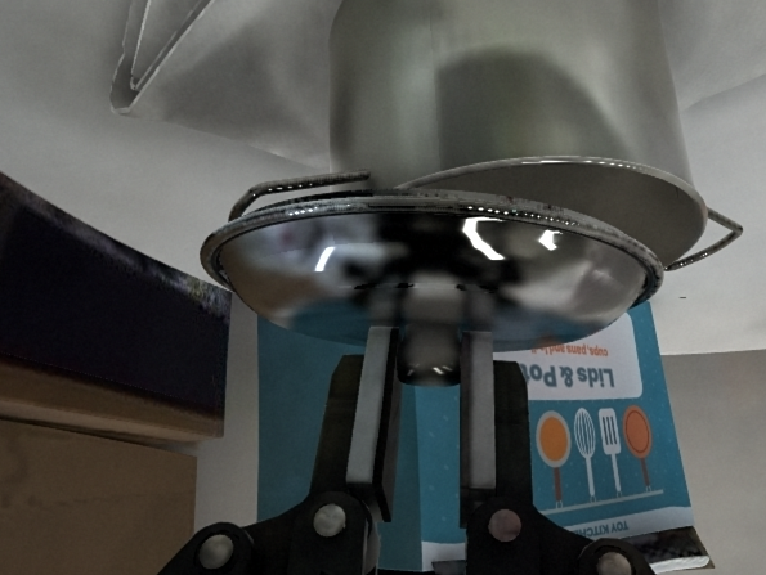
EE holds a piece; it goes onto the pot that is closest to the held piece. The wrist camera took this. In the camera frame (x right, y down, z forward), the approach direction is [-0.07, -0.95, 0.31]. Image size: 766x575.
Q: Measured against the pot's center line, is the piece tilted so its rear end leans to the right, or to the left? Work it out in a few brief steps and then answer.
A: Leading end at (434, 271)
20 mm back along its center line: (430, 358)
If it were straight, that would be at (440, 357)
The difference has a component of 9.8 px to the left
At about 4.6 px/mm, that's 9.8 / 4.6 = 2.1 mm
Its rear end leans asin(2.1 / 20) = 6° that way, so its leading end points to the right
So: Left

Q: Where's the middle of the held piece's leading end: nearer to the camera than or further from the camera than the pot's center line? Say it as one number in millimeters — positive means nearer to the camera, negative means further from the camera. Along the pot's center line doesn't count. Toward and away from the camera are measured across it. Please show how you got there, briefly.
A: Leading end at (434, 271), pot at (512, 258)
Gap along the axis ≈ 7.0 mm
Pushed straight on, it lands at (433, 242)
Its miss has a component of 23.1 px nearer to the camera
Scale that way ≈ 1.61 px/mm
Offset = 23.1 / 1.61 = 14.3 mm
So: 14.3

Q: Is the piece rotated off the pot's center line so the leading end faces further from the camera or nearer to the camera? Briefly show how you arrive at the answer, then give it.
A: If it were straight, the piece would be seen about 69° from end-on
It's seen about 74° from end-on
Its rear end leans 74 - 69 = 5° further from the camera, so its leading end points nearer to the camera
So: Nearer

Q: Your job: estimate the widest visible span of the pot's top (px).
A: 385 px

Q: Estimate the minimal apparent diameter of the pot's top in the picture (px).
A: 147 px

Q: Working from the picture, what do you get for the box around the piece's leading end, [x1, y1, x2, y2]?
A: [221, 189, 644, 314]

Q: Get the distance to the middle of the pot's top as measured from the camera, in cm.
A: 16.0 cm

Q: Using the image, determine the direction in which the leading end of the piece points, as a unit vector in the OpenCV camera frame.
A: [0.03, -0.97, 0.23]
